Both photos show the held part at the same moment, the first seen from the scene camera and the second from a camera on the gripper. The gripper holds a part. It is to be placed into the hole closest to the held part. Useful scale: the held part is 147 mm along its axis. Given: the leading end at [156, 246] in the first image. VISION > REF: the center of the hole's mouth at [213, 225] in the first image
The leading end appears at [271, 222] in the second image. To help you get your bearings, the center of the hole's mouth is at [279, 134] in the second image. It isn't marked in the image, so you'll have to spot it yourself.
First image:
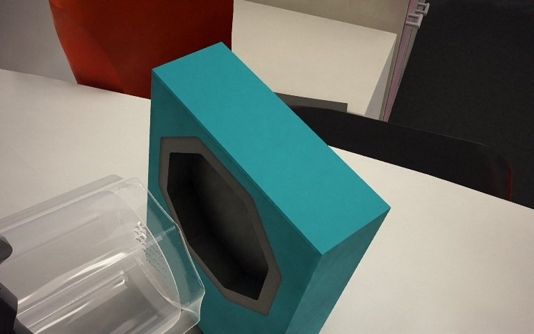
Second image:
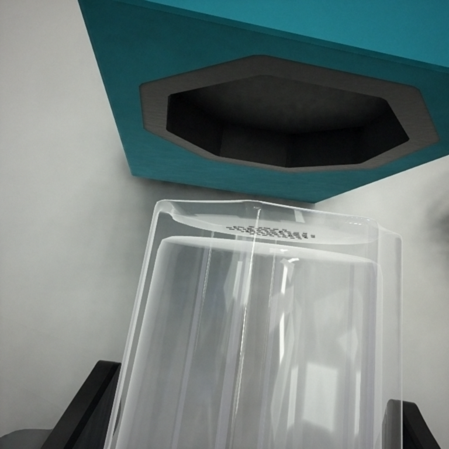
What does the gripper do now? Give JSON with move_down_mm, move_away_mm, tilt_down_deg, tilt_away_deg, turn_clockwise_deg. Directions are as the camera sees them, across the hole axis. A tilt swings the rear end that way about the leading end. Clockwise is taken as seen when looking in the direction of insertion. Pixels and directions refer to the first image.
{"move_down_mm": 4.3, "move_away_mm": 5.7, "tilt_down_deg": 0, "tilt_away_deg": 0, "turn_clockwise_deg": 0}
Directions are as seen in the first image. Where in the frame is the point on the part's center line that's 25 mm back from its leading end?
[102, 277]
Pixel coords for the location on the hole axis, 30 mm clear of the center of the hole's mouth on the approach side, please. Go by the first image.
[155, 259]
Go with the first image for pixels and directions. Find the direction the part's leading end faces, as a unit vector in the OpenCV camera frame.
[0.76, -0.42, 0.50]
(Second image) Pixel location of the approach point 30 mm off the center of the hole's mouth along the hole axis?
[268, 229]
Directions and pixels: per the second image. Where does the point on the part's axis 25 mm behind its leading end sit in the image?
[261, 310]
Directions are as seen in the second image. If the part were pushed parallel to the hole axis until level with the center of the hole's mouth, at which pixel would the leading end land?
[281, 126]
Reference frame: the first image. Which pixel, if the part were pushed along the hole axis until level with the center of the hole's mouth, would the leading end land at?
[212, 214]
